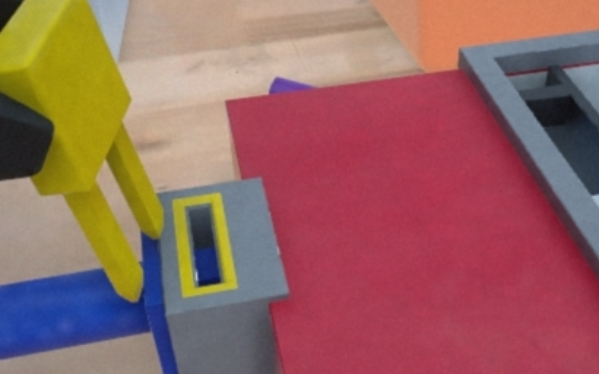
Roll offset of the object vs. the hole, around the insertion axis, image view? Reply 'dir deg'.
cw 17.2
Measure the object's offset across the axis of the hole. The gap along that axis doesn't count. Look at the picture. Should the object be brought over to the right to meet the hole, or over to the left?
right
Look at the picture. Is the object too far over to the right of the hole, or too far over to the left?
left
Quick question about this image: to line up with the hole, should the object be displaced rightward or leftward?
It should be displaced rightward.
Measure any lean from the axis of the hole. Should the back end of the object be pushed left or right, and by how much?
Right, 10.6°
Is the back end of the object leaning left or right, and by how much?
Left, 10.6°
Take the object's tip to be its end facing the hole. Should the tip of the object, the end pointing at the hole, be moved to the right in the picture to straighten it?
No
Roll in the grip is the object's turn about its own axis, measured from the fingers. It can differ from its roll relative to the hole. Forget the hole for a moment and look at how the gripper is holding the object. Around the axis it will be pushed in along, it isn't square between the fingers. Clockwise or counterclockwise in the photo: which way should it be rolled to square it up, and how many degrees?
counterclockwise, 13.3 degrees
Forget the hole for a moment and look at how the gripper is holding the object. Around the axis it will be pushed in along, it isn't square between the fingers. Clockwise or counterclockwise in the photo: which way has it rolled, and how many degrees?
clockwise, 13.3 degrees
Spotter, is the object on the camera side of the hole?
Yes
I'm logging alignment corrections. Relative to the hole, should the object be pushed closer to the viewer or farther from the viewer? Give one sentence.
It should be pushed farther from the viewer.
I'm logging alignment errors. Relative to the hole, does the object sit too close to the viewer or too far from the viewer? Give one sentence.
It sits too close to the viewer.
